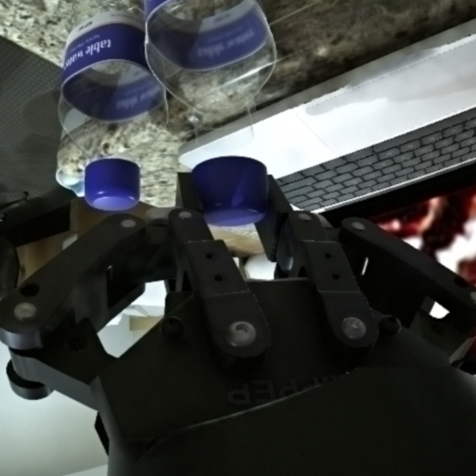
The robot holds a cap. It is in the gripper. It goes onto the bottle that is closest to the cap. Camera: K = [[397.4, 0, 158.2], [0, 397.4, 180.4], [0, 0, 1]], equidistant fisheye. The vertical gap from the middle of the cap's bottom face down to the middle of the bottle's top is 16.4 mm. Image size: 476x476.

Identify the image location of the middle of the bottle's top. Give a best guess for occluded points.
(225, 139)

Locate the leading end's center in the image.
(229, 172)

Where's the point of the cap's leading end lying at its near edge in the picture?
(227, 155)

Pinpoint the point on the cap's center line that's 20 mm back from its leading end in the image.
(231, 218)

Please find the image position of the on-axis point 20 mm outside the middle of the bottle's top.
(230, 181)

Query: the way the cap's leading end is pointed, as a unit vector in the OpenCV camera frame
[0.03, -0.92, 0.38]

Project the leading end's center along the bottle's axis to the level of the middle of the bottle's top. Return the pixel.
(224, 137)

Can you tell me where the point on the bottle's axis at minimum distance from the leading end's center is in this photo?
(229, 173)

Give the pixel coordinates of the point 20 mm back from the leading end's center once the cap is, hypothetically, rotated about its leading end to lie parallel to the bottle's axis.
(234, 218)

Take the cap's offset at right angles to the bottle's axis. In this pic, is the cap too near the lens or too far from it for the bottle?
Too near

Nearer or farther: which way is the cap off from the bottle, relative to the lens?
Nearer

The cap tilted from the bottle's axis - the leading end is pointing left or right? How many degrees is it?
right, 4.1°

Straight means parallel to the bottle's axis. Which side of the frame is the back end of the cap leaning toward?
Left

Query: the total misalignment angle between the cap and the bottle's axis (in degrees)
4.1°
